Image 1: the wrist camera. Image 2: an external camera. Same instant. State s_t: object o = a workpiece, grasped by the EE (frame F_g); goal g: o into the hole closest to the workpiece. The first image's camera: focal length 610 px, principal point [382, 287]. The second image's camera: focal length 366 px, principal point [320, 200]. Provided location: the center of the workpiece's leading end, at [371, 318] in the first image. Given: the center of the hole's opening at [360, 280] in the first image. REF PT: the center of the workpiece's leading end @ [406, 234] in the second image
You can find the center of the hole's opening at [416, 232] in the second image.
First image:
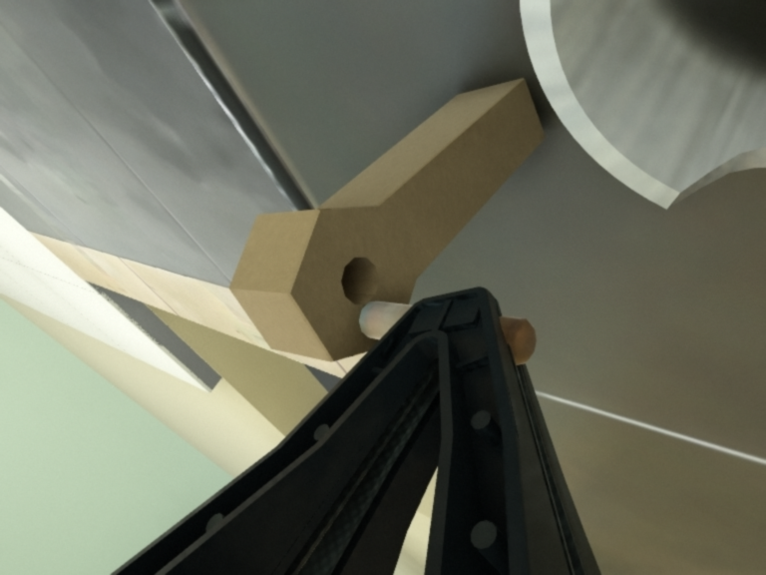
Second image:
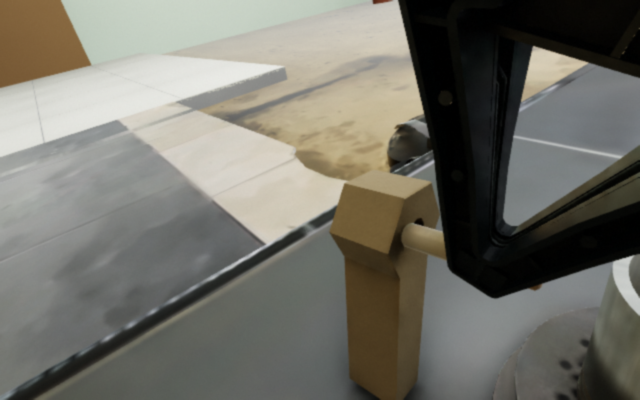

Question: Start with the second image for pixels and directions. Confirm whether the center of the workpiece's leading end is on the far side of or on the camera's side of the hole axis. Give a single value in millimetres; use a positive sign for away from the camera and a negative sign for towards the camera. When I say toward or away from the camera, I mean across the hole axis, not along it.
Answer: -8
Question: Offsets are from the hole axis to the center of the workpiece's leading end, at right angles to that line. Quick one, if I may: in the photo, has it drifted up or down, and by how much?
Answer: Down, 2 mm
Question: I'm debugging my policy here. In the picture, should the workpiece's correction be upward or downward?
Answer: Upward
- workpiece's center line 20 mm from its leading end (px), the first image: [446, 330]
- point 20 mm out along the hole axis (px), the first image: [436, 284]
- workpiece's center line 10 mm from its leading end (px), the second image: [437, 244]
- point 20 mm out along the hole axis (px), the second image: [481, 252]
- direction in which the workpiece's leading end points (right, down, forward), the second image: [-0.73, -0.21, 0.65]
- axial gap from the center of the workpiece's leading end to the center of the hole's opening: 1 mm
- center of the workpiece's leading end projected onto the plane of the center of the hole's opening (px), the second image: [404, 233]
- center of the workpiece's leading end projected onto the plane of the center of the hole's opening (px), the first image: [369, 318]
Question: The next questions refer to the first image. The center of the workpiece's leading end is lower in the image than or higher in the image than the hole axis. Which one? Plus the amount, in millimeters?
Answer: 7 mm lower
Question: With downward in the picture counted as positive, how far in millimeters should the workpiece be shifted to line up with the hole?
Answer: -7 mm
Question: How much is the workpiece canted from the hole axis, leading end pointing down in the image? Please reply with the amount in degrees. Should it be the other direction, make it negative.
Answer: -1.0
